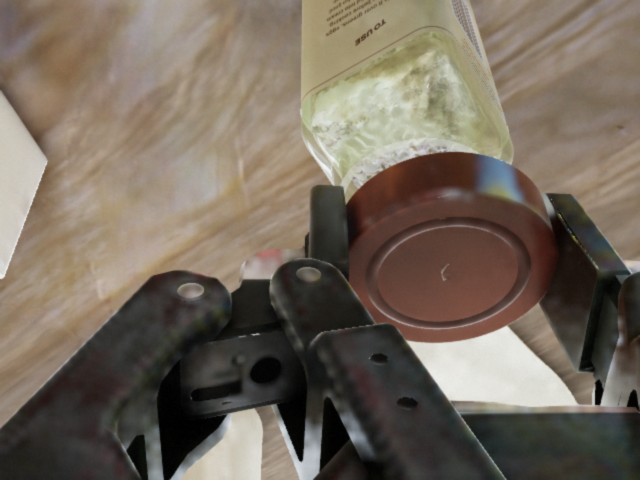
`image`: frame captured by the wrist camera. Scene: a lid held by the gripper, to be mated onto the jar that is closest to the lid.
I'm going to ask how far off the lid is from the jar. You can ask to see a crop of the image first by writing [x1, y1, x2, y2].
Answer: [250, 0, 630, 380]
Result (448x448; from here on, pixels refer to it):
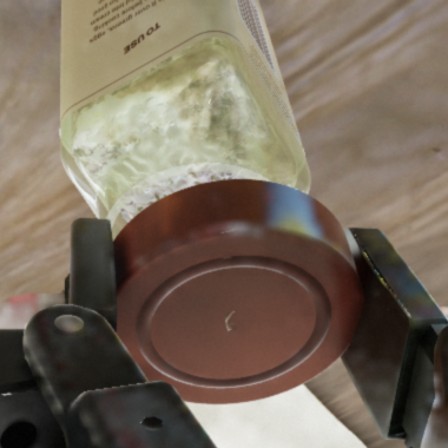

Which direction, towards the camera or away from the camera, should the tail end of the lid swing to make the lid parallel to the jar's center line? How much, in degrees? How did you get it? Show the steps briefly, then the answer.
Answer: If it were straight, the lid would be seen about 45° from end-on
It's seen about 46° from end-on
Its tail end leans 46 - 45 = 1° away from the camera, so its leading end points towards the camera
So: 1 degree towards

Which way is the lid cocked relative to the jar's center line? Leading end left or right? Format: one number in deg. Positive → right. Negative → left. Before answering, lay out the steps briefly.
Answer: Leading end at (224, 275)
10 mm back along its center line: (230, 316)
If it were straight, that would be at (231, 316)
The difference has a component of 0.4 px left
At about 5.83 px/mm, that's 0.4 / 5.83 = 0.1 mm
Its tail end leans asin(0.1 / 10) = 1° that way, so its leading end points right
So: +1

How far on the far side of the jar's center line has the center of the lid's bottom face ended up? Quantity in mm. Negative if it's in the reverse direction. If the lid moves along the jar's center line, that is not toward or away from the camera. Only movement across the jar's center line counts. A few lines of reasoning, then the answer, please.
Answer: Leading end at (224, 275), jar at (198, 241)
Gap along the axis ≈ 14.2 mm
Pushed straight on, it lands at (215, 224)
Its miss has a component of 14.1 px towards the camera
Scale that way ≈ 3.79 px/mm
Offset = 14.1 / 3.79 = 3.7 mm
So: -3.7
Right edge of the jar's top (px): (297, 224)
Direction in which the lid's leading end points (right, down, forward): [-0.01, -0.71, 0.70]
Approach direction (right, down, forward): [-0.01, -0.71, 0.71]
